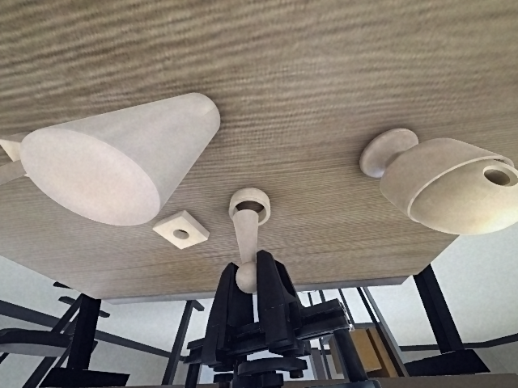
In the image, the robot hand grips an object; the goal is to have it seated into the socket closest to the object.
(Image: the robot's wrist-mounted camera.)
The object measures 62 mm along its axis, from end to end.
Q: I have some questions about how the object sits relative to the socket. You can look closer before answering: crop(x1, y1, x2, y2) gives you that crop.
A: crop(190, 160, 330, 300)
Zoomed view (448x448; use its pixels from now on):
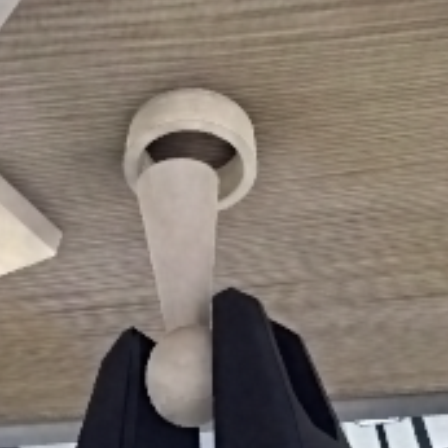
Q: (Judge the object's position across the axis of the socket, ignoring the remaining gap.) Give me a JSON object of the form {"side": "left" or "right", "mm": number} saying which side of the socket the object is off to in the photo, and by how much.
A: {"side": "left", "mm": 3.6}
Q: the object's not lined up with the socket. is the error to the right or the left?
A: to the left
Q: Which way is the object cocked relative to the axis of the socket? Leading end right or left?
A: left
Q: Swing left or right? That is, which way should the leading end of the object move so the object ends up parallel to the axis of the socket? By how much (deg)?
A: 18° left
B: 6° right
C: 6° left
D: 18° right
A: B
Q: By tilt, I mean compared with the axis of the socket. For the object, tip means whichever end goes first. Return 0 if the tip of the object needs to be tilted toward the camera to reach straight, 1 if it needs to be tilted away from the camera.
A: 1
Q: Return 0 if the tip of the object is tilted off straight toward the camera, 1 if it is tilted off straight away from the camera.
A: 0
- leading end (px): (177, 184)
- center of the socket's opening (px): (190, 171)
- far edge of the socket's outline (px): (187, 207)
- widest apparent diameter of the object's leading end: 82 px
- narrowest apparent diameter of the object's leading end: 50 px
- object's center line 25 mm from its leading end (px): (183, 261)
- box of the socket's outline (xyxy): [136, 131, 243, 207]
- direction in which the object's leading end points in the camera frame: [-0.12, -0.69, 0.71]
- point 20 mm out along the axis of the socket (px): (188, 223)
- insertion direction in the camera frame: [-0.02, -0.61, 0.79]
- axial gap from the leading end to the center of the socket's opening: 5.4 mm
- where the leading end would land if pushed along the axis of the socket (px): (178, 171)
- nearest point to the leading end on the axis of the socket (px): (189, 184)
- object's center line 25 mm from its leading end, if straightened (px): (172, 255)
